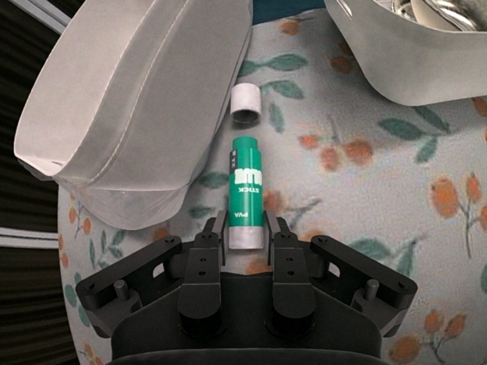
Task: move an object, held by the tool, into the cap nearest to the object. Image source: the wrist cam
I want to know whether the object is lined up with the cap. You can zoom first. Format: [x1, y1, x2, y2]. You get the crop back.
[170, 90, 320, 240]
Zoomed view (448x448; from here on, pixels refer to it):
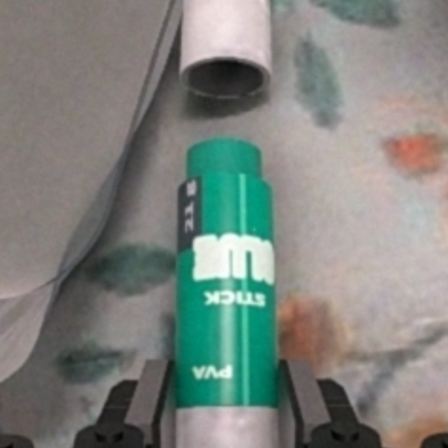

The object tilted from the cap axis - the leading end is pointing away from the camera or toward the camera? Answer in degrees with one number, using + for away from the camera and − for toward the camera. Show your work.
If it were straight, the object would be seen about 69° from end-on
It's seen about 64° from end-on
Its rear end leans 69 - 64 = 5° toward the camera, so its leading end points away from the camera
=> 5

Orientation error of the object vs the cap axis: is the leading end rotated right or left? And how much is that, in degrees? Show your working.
Leading end at (224, 154)
50 mm back along its center line: (226, 348)
If it were straight, that would be at (221, 350)
The difference has a component of 4.8 px right
At about 4.19 px/mm, that's 4.8 / 4.19 = 1.1 mm
Its rear end leans asin(1.1 / 50) = 1° that way, so its leading end points left
=> left, 1 degree
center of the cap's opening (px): (225, 79)
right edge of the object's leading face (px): (261, 154)
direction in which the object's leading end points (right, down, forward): [-0.01, -0.96, 0.27]

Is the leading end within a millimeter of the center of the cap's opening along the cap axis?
no
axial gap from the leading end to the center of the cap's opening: 20.8 mm
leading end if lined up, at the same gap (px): (224, 151)
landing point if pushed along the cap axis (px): (225, 82)
